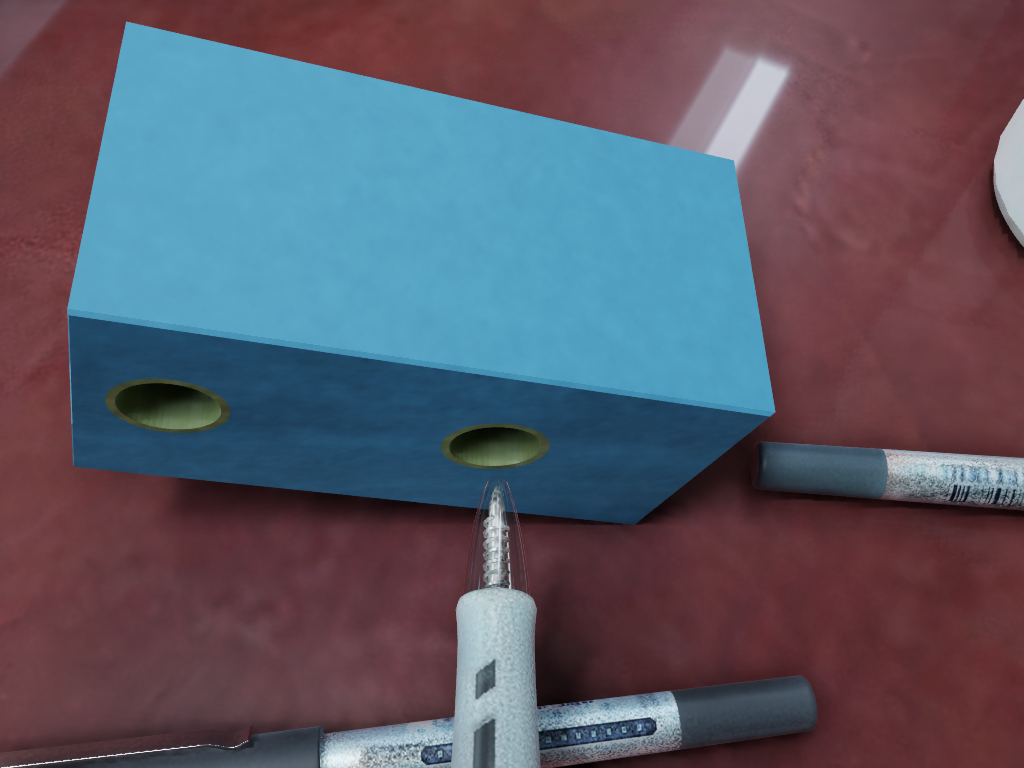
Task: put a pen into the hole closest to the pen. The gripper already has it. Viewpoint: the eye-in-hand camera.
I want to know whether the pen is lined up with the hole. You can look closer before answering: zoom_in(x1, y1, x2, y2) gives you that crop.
zoom_in(140, 238, 670, 768)
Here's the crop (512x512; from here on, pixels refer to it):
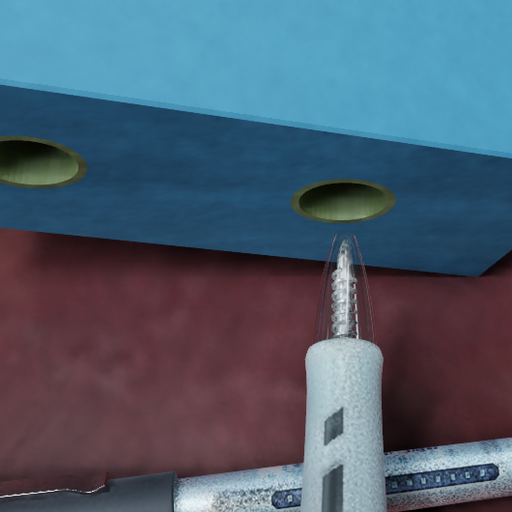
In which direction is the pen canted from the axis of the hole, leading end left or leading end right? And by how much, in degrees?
Right, 1 degree
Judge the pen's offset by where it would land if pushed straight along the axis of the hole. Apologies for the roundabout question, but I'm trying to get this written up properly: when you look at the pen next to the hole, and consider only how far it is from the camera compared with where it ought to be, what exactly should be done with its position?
Move it farther from the camera
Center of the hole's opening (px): (343, 202)
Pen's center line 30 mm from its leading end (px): (344, 442)
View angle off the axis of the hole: 65 degrees
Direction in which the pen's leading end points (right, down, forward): [-0.01, -0.88, 0.48]
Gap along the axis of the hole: 7.7 mm
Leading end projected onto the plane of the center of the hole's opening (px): (343, 187)
